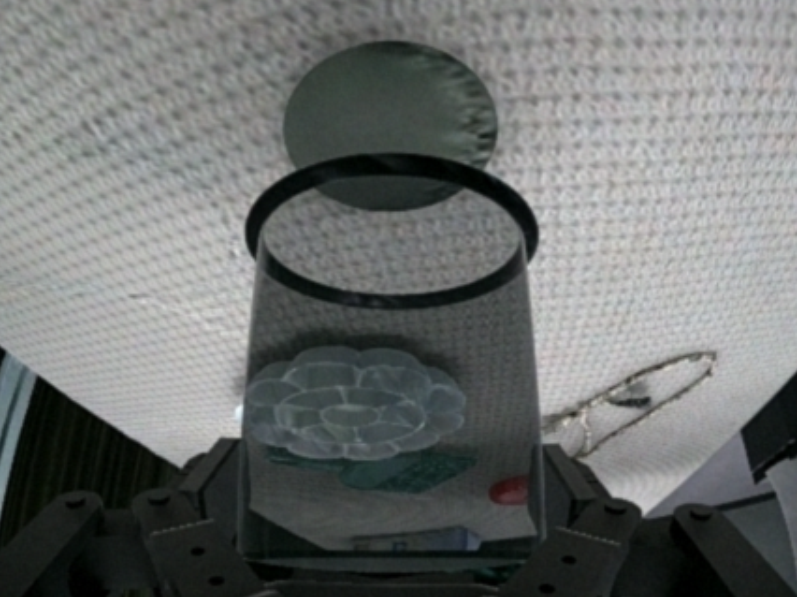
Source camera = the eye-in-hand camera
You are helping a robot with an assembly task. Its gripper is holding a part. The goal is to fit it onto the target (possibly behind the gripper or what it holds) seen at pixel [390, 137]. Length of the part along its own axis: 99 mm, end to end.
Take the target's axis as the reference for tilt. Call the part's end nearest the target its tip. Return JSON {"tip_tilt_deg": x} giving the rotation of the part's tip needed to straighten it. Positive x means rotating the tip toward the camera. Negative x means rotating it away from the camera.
{"tip_tilt_deg": -11}
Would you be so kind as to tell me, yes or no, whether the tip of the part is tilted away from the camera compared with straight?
No
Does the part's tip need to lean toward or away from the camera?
It needs to lean away from the camera.
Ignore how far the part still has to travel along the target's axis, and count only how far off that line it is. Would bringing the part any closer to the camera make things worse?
No
